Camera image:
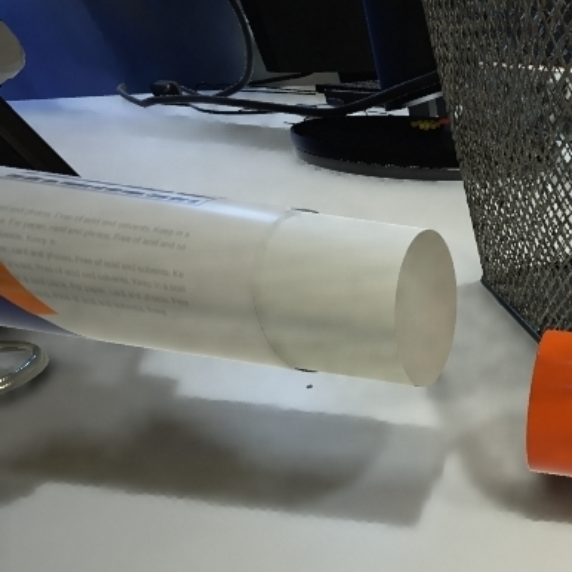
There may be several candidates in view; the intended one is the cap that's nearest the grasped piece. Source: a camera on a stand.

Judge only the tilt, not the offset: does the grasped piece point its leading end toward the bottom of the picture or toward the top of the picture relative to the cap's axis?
Down
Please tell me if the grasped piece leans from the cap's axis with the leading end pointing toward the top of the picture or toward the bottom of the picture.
Down
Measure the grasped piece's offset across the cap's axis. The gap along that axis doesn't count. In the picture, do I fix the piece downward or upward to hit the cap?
Fix it downward in the picture.
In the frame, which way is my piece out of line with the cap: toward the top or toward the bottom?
top
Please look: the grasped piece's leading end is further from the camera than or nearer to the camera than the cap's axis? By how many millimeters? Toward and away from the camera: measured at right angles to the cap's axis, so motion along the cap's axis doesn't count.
Nearer, 11.9 mm
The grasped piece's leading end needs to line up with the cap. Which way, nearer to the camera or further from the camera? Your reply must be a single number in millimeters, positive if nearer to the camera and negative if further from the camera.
-11.9
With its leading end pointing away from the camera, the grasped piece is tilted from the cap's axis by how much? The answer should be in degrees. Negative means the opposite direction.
2
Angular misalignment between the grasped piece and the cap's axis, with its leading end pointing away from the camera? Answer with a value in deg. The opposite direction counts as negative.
2
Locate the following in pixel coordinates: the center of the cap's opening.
(540, 400)
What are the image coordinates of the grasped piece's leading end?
(431, 312)
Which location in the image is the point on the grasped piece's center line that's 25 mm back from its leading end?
(284, 290)
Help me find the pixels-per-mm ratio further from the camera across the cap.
0.8
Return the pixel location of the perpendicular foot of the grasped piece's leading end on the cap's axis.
(451, 389)
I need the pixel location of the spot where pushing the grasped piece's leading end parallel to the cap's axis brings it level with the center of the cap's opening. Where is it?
(538, 324)
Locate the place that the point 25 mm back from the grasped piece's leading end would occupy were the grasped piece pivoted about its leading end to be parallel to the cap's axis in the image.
(287, 295)
